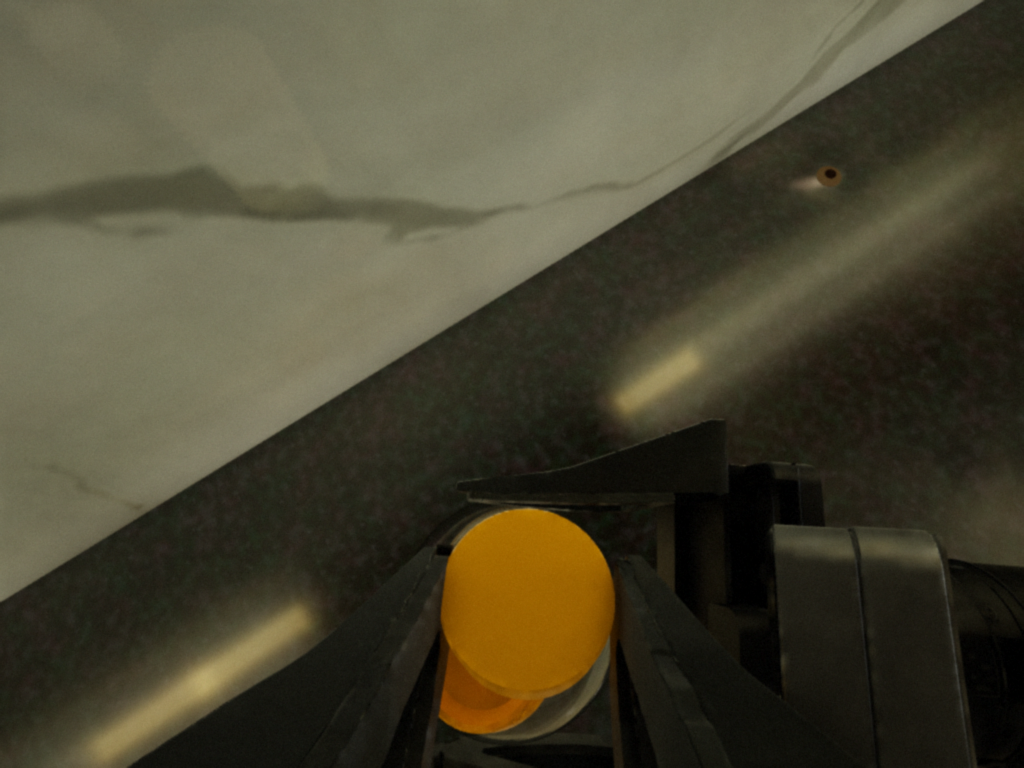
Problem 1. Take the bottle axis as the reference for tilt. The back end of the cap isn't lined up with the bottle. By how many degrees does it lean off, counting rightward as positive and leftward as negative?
+2°
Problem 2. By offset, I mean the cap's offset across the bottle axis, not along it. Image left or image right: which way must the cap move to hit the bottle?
Image left
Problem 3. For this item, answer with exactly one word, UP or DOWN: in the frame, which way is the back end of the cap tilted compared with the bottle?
UP
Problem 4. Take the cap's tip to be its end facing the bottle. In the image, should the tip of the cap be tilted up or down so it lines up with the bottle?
up
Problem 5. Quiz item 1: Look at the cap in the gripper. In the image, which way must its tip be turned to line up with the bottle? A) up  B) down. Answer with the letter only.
A
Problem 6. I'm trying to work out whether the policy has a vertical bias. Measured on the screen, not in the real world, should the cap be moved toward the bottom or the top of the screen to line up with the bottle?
Bottom
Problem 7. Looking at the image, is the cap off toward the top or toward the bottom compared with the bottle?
It's off toward the top of the image.
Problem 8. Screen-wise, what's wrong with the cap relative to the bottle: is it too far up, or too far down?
It's too far up on the screen.
